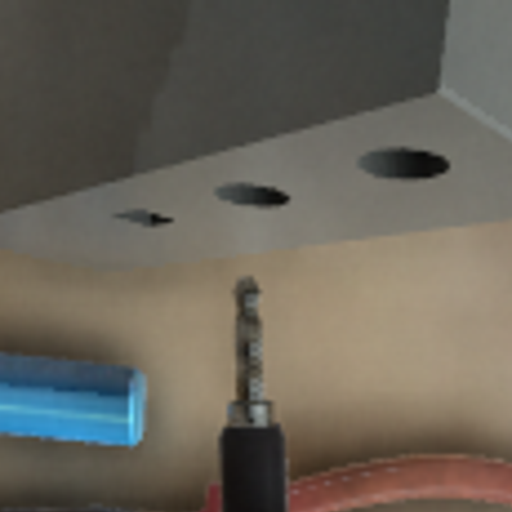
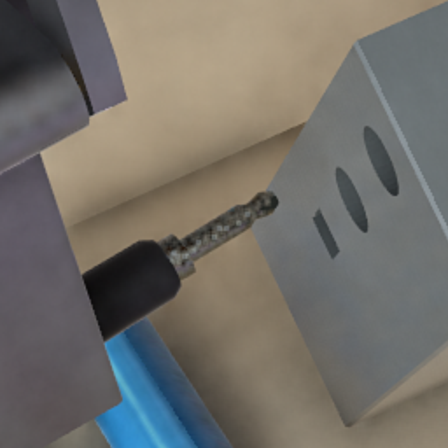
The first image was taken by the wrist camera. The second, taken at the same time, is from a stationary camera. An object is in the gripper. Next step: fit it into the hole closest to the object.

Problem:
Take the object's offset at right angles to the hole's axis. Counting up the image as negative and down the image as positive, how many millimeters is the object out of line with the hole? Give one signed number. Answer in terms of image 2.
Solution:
-4.4 mm

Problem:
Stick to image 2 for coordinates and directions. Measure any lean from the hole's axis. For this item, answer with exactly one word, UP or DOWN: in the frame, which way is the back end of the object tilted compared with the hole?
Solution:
DOWN

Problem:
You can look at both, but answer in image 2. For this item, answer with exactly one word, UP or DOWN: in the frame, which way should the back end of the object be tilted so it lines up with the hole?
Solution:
UP

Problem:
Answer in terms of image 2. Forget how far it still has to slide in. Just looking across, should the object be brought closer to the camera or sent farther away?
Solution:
farther away

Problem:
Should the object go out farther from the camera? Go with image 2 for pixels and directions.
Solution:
Yes

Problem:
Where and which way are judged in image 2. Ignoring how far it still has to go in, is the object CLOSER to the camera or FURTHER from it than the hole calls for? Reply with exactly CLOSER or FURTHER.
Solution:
CLOSER
